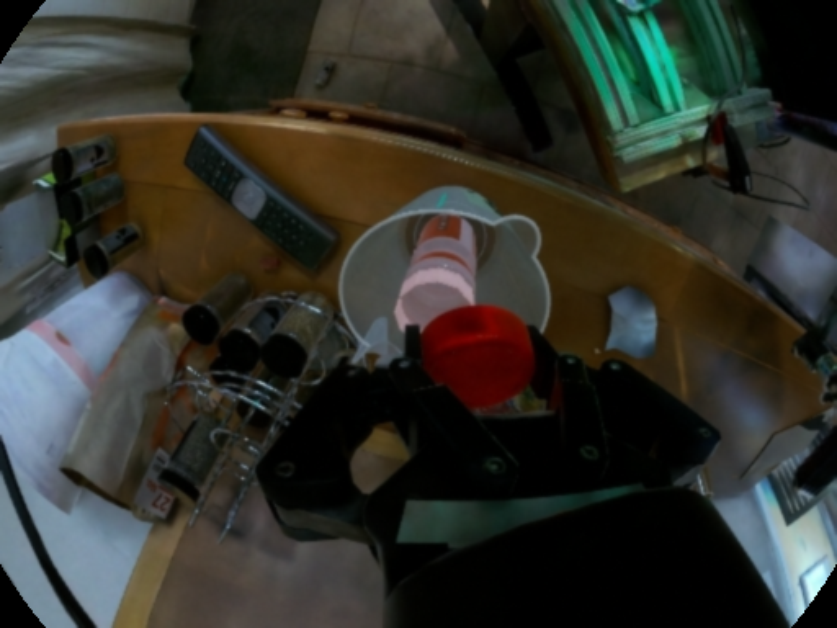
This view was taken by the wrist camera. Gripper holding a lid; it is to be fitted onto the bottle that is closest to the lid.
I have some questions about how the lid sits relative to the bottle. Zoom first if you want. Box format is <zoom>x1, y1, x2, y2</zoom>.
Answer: <zoom>290, 130, 580, 420</zoom>
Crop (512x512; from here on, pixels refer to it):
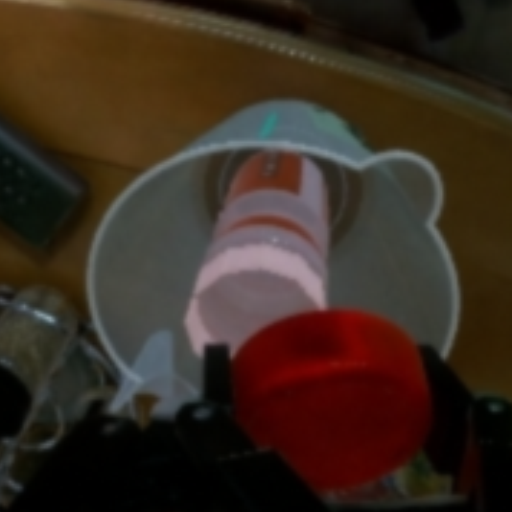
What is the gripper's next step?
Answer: Swing the lid's rear end 6° left and 9° toward the camera, pivoting on its leading end. Shift the lid 0.0220 m left and 0.0090 m away from the camera. Then push it straight on.
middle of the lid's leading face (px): (324, 382)
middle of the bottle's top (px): (255, 328)
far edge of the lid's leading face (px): (313, 441)
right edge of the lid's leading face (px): (419, 380)
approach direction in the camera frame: [0.13, -0.56, 0.82]
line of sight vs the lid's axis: 49°
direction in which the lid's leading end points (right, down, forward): [0.01, -0.68, 0.73]
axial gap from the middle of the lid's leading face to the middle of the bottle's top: 0.0367 m
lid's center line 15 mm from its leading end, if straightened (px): (324, 419)
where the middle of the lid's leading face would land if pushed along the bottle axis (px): (323, 310)
